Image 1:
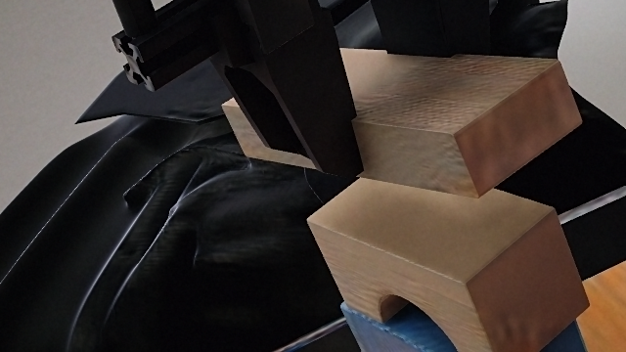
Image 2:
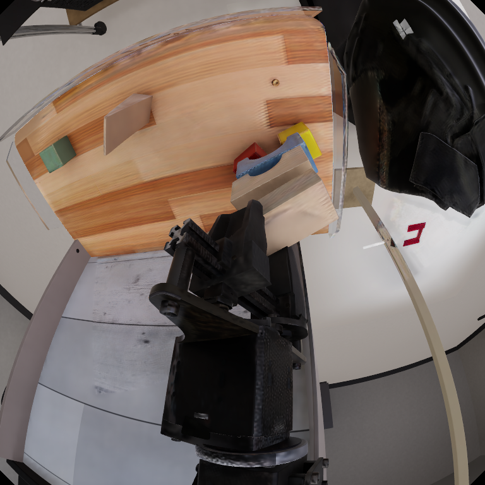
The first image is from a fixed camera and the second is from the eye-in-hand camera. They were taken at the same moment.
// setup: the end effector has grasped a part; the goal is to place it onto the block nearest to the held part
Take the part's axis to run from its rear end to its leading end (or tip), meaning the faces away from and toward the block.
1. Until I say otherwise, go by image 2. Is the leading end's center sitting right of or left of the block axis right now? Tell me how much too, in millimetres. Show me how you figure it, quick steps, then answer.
Leading end at (254,226), block at (278,197)
Gap along the axis ≈ 29.4 mm
Pushed straight on, it lands at (253,199)
Its miss has a component of 24.9 px left
Scale that way ≈ 1.45 px/mm
Offset = 24.9 / 1.45 = 17.2 mm
Answer: left, 17.2 mm

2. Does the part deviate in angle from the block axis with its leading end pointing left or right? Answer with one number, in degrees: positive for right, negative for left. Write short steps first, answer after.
Leading end at (254,226)
10 mm back along its center line: (257,237)
If it were straight, that would be at (255,237)
The difference has a component of 2.5 px right
At about 1.79 px/mm, that's 2.5 / 1.79 = 1.4 mm
Its rear end leans asin(1.4 / 10) = 8° that way, so its leading end points left
Answer: -8

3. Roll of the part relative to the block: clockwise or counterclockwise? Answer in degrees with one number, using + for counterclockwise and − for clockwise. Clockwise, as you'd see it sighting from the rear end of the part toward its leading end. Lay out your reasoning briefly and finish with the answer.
Across its leading end, its midline runs from (196,260) to (321,186)
Matched to the block, that would run from (196,260) to (321,186)
So it's rolled about 0°
Answer: 0
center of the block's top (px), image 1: (423,212)
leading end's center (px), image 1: (398,142)
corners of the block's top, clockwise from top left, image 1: (303,219), (388,152), (557,205), (464,284)
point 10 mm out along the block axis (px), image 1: (409,179)
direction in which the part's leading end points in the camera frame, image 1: [0.39, 0.86, 0.34]
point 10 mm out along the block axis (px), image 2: (279,205)
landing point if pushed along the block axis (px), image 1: (442,247)
